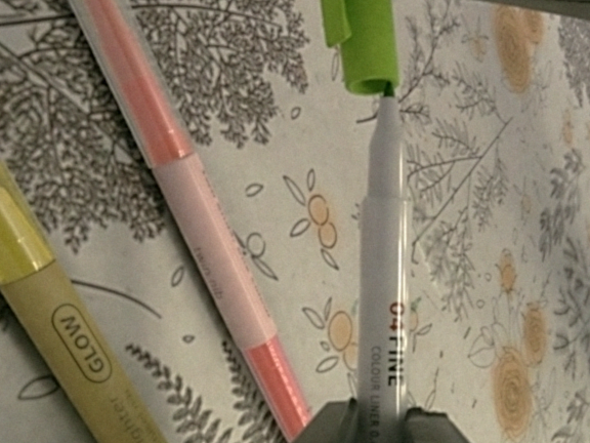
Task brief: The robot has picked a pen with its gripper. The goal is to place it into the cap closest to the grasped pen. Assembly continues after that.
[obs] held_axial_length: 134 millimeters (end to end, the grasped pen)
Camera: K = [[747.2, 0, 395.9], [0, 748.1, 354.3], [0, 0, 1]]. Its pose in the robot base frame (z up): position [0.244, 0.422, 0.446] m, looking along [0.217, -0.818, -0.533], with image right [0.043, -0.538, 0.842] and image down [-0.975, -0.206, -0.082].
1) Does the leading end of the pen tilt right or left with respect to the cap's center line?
Right
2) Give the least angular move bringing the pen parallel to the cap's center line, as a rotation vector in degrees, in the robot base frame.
[-2, 6, 4]
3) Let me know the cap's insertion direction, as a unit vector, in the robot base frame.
[0.96, 0.28, 0.00]
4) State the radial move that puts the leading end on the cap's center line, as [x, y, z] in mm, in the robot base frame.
[0.2, -0.8, -4.5]
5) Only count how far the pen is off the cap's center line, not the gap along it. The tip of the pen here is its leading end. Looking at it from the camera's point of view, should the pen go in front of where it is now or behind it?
behind
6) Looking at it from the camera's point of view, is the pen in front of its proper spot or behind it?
front
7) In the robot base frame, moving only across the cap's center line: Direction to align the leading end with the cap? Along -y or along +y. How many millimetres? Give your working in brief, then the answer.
Move right ≈ -3.4 mm, along [0.14, -0.50, 0.86]
Move to the far side ≈ 3.1 mm, along [0.24, -0.82, -0.52]
y: -3.4 × -0.5 + 3.1 × -0.82 = -0.8 mm
Answer: -y, 0.8 mm
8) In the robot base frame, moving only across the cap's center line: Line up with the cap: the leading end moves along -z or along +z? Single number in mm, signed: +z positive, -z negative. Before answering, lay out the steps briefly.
Move right ≈ -3.4 mm, along [0.14, -0.50, 0.86]
Move to the far side ≈ 3.1 mm, along [0.24, -0.82, -0.52]
z: -3.4 × 0.86 + 3.1 × -0.52 = -4.5 mm
Answer: -4.5
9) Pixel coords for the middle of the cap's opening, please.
[372, 86]
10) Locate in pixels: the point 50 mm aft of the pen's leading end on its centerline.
[383, 336]
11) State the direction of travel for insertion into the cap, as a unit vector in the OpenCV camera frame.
[-0.11, -0.99, -0.02]
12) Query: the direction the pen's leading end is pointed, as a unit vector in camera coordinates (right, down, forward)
[0.02, -1.00, -0.02]
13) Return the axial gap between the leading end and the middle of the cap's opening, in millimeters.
0.5 mm
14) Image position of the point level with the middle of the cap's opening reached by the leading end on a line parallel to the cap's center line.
[389, 78]
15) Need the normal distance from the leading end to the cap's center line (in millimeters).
4.6 mm
